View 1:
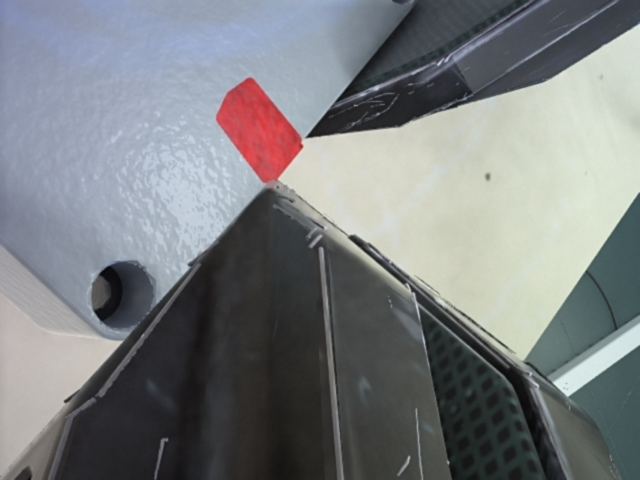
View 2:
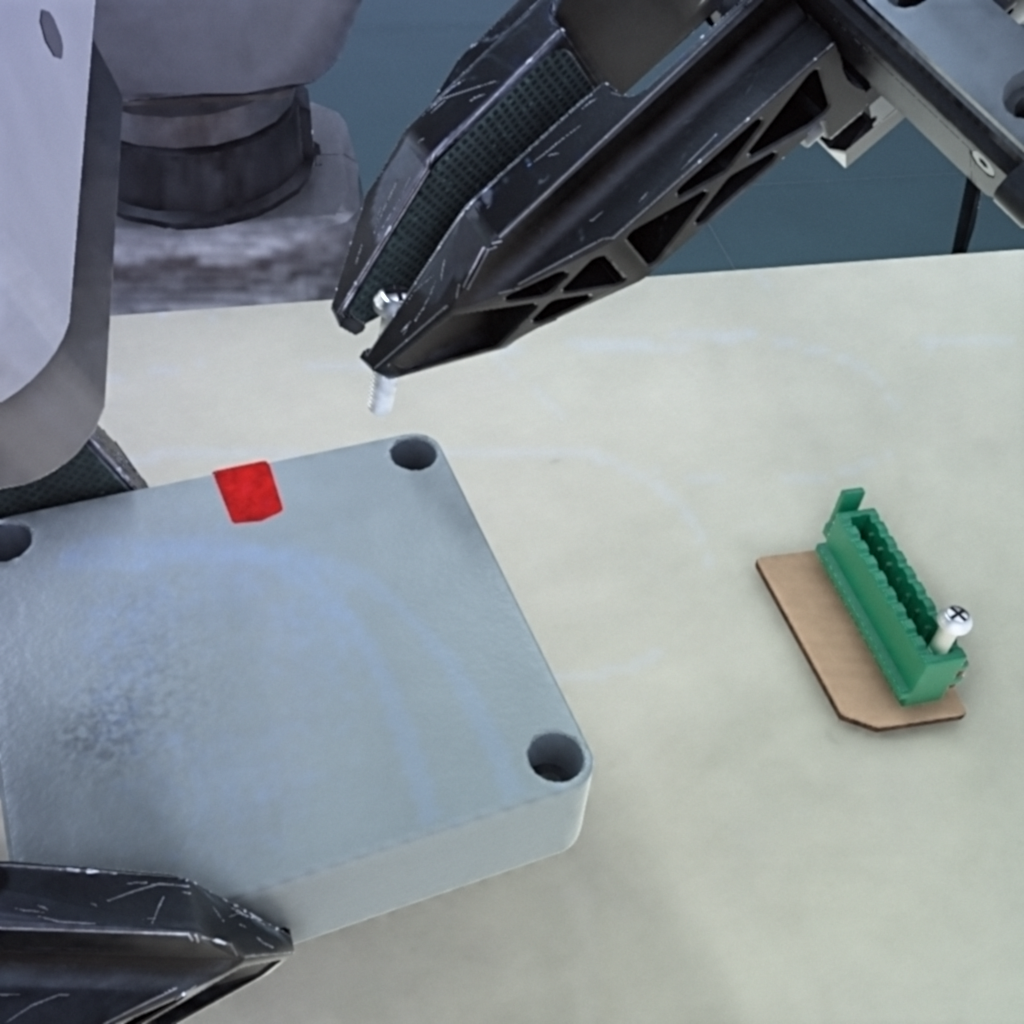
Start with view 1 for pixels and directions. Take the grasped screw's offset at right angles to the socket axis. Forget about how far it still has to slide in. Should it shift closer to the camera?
Yes
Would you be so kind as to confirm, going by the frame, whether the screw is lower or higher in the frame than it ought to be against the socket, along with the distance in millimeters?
Higher, 4.8 mm
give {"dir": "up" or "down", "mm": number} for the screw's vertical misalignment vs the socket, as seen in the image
{"dir": "up", "mm": 4.8}
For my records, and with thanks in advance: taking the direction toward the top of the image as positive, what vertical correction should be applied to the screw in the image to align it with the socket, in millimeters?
-4.8 mm
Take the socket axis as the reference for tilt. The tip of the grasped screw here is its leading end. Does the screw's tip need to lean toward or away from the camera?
It needs to lean toward the camera.
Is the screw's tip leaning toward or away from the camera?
It's leaning away from the camera.
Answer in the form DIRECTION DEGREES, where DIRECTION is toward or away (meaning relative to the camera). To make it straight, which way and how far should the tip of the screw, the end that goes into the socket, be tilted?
toward 5.8
